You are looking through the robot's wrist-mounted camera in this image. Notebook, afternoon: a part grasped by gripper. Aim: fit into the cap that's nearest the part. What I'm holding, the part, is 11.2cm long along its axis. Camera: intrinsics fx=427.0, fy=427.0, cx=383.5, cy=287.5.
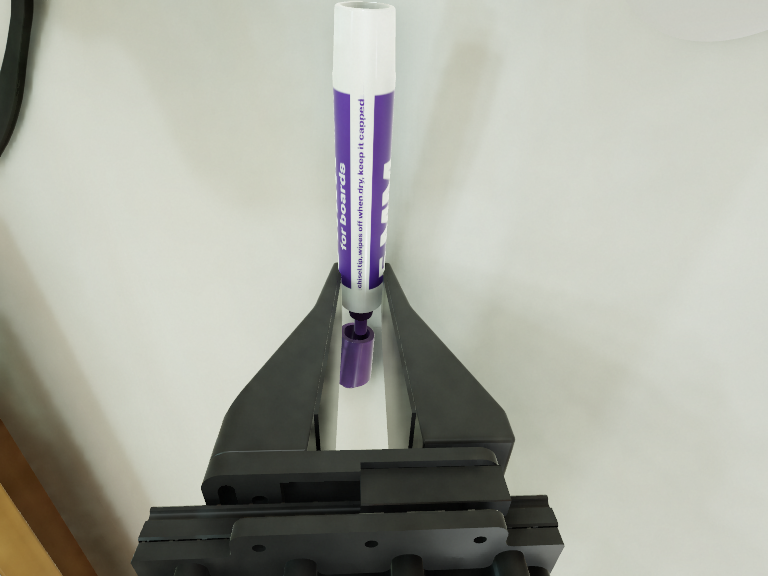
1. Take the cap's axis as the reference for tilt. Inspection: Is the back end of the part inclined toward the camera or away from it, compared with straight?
The back end is inclined 10.6° toward the camera.

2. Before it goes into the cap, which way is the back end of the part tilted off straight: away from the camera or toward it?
The back end is tilted 10.6° toward the camera.

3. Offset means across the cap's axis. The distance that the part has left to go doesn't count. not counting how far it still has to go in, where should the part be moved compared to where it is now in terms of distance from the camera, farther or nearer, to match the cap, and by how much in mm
farther, 7 mm

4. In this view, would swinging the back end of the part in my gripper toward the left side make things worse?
Yes

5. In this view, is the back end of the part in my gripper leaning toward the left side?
Yes

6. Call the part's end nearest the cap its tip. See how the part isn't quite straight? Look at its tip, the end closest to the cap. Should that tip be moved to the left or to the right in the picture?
Left

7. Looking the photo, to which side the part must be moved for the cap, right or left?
Left

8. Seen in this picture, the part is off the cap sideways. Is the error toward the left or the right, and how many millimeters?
Toward the right, 2 mm

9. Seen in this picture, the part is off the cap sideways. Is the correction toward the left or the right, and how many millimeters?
Toward the left, 2 mm
